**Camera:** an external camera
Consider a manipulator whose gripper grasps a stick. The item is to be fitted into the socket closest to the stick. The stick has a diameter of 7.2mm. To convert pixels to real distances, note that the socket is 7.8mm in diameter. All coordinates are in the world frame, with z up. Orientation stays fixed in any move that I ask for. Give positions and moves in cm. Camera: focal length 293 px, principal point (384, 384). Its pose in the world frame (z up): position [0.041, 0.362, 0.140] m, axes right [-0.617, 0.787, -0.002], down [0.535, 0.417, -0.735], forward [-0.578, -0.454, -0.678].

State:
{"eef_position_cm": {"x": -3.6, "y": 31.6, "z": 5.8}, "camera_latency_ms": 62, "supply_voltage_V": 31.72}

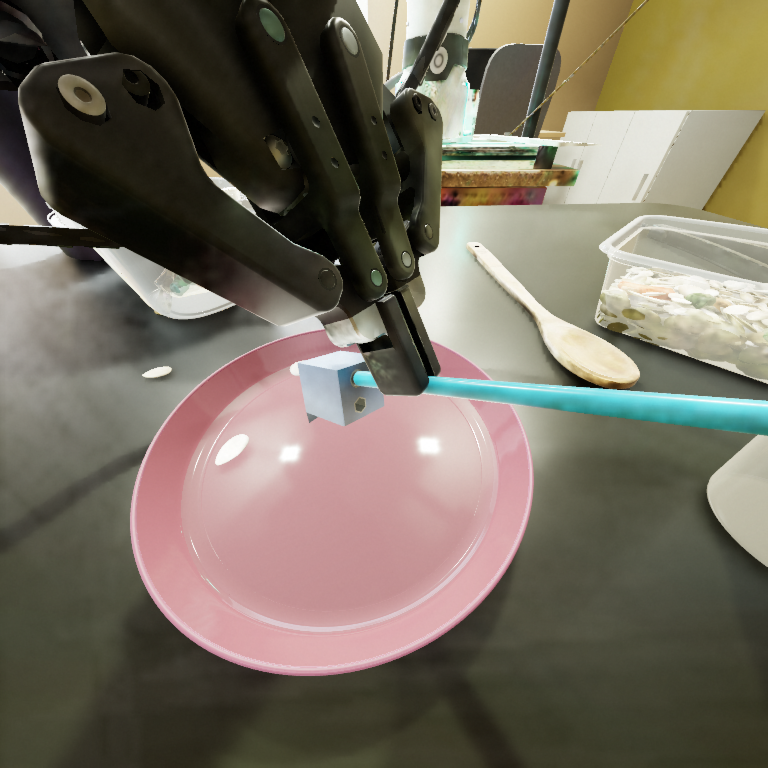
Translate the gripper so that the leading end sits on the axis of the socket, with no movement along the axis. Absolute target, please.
{"x": -3.8, "y": 31.7, "z": 5.6}
